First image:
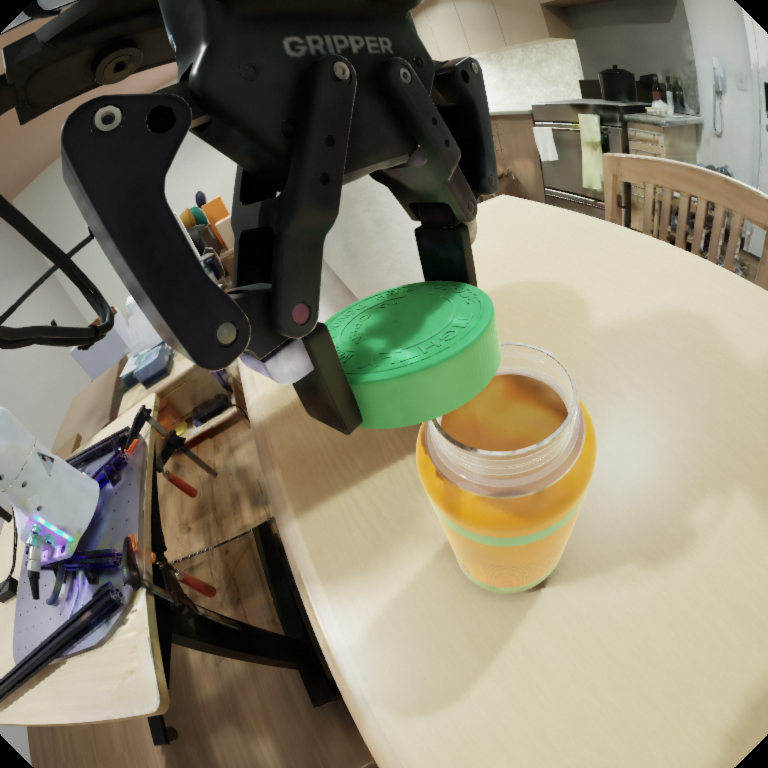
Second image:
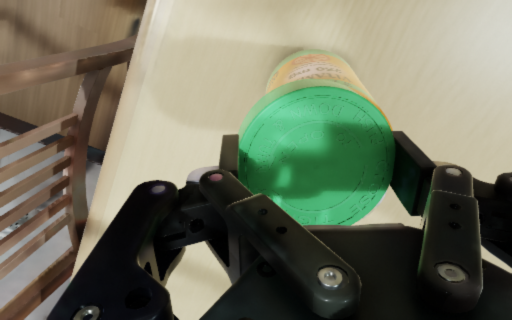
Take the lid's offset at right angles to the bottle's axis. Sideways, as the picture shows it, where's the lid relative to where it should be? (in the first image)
Too far left

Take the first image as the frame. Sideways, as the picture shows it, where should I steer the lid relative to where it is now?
Further right

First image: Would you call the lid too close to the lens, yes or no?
No

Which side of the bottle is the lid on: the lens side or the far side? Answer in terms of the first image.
the far side

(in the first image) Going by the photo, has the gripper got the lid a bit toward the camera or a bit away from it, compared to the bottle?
A bit away from the camera, 5.5 mm.

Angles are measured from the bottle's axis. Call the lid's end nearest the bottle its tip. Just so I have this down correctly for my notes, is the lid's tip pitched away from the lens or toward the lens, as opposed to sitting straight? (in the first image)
Toward

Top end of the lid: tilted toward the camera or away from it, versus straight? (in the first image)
Away
